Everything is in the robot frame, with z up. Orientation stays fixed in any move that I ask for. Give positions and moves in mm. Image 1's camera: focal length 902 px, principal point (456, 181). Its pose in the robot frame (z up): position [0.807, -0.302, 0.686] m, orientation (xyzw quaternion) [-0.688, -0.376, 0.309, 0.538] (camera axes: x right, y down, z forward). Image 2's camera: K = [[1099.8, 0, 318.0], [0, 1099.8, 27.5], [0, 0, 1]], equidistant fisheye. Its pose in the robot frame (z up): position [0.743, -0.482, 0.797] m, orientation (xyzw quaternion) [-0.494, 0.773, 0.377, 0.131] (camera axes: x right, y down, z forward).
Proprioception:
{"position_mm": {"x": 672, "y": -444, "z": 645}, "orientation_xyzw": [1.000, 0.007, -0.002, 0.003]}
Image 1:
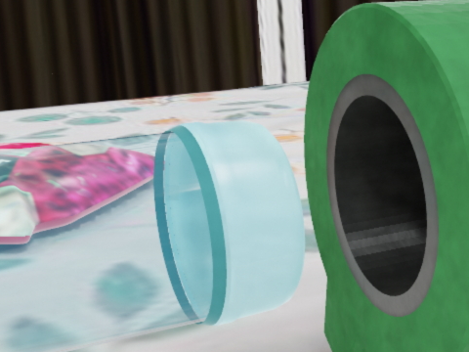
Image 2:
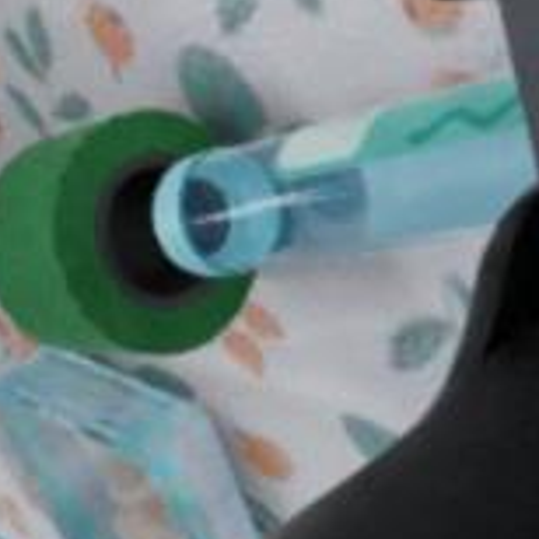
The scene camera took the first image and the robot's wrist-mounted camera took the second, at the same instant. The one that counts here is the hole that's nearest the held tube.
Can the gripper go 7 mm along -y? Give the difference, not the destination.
{"x": 0, "y": -7, "z": 0}
